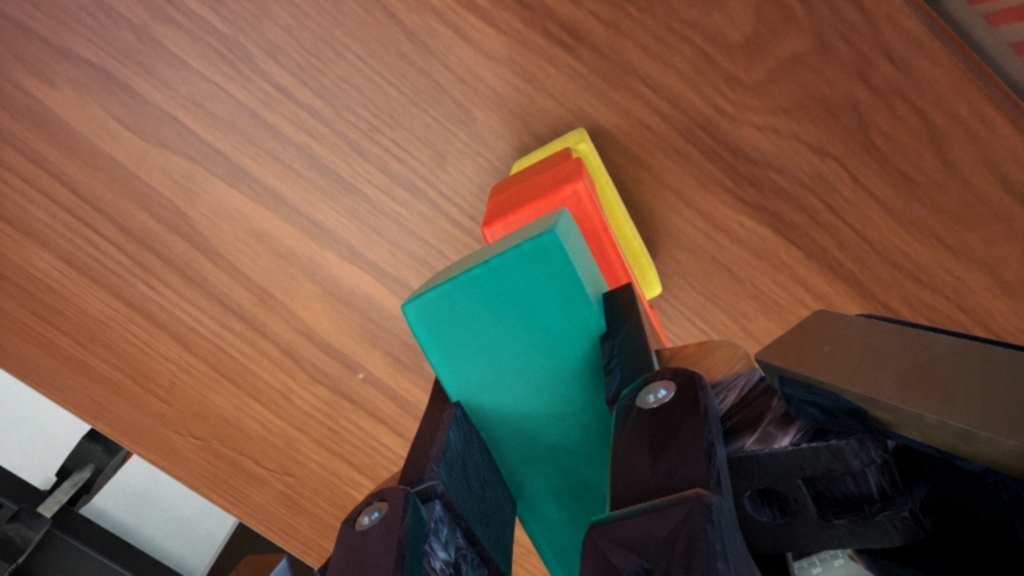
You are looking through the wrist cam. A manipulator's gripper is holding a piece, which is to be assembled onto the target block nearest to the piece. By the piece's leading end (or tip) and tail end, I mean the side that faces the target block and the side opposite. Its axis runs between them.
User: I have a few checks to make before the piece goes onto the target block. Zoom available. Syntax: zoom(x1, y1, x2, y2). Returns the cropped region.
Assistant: zoom(280, 60, 780, 560)
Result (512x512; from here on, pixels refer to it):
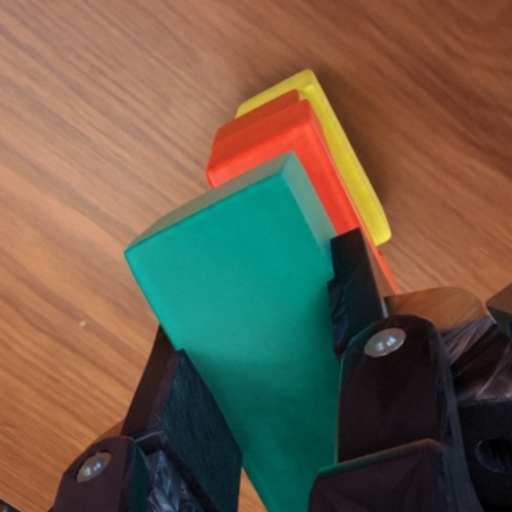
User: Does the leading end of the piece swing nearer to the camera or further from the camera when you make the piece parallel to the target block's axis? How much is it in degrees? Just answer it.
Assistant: 8.1 degrees nearer
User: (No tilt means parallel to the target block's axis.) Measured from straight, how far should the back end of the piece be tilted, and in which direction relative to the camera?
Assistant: 8.1°, away from the camera
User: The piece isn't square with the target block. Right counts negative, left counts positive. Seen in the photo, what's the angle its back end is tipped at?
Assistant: 3.4°
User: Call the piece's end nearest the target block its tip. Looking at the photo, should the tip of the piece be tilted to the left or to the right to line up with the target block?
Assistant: To the left.
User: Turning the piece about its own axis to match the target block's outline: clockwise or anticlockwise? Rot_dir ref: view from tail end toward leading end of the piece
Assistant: Clockwise
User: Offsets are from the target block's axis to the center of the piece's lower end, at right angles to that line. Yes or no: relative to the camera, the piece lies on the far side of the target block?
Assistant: No
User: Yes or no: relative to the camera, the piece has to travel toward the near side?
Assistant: No
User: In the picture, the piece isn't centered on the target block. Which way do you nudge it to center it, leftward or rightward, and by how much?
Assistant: Rightward, 2.8 mm
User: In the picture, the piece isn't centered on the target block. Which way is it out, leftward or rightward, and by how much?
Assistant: Leftward, 2.8 mm
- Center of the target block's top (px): [307, 250]
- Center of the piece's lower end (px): [297, 313]
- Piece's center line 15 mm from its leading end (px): [292, 342]
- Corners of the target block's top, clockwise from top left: [199, 172], [311, 119], [408, 324], [304, 365]
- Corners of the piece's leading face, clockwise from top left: [163, 213], [293, 146], [429, 411], [300, 462]
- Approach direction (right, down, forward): [0.07, -0.37, 0.92]
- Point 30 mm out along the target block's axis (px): [310, 307]
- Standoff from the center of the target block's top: 38.4 mm
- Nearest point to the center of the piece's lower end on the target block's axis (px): [311, 327]
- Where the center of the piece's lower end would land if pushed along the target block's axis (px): [296, 239]
